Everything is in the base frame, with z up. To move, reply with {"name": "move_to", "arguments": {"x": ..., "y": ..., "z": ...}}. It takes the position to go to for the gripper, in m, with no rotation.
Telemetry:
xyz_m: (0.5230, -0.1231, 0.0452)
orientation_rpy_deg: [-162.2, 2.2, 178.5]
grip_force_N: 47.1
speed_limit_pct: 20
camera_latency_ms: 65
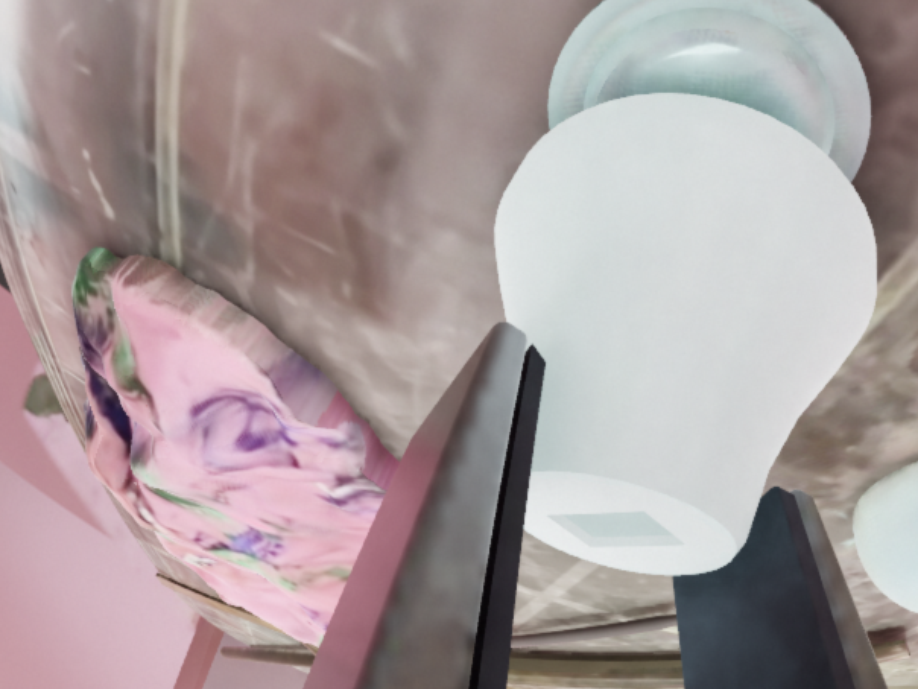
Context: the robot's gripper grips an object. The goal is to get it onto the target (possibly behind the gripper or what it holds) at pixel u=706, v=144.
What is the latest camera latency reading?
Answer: 65 ms
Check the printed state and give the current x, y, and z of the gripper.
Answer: (0.5230, -0.1231, 0.0452)
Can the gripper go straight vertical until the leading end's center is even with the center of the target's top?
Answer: {"name": "move_to", "arguments": {"x": 0.5230, "y": -0.1231, "z": 0.0403}}
